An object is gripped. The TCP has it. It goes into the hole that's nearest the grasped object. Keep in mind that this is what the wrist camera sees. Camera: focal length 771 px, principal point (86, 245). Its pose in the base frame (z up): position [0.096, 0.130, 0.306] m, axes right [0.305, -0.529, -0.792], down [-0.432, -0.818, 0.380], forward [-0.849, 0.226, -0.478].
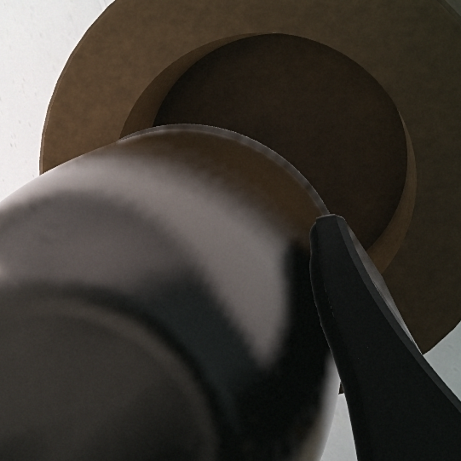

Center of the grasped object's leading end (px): (189, 270)
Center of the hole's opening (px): (255, 186)
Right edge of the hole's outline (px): (415, 196)
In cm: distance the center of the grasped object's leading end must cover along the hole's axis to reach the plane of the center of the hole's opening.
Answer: Unclear from nearly end-on: roughly 0.60 to 2.70 cm. A side view would settle it.
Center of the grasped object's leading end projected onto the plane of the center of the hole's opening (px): (207, 246)
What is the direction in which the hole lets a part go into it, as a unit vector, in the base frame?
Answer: [-0.57, 0.24, -0.79]
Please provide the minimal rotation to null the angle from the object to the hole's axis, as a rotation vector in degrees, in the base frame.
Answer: [-1, 5, 2]
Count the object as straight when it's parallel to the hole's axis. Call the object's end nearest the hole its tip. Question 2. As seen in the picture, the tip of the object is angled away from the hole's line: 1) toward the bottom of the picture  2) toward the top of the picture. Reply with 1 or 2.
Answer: 2
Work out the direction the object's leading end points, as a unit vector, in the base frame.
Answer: [-0.50, 0.27, -0.82]
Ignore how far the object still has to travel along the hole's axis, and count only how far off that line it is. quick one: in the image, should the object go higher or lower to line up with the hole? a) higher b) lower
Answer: a
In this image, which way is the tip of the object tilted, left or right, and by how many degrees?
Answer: Right, 2 degrees
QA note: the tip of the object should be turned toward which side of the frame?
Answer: Left
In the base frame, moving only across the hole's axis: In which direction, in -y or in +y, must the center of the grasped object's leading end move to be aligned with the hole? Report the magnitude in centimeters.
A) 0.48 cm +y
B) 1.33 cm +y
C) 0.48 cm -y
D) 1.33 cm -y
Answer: A
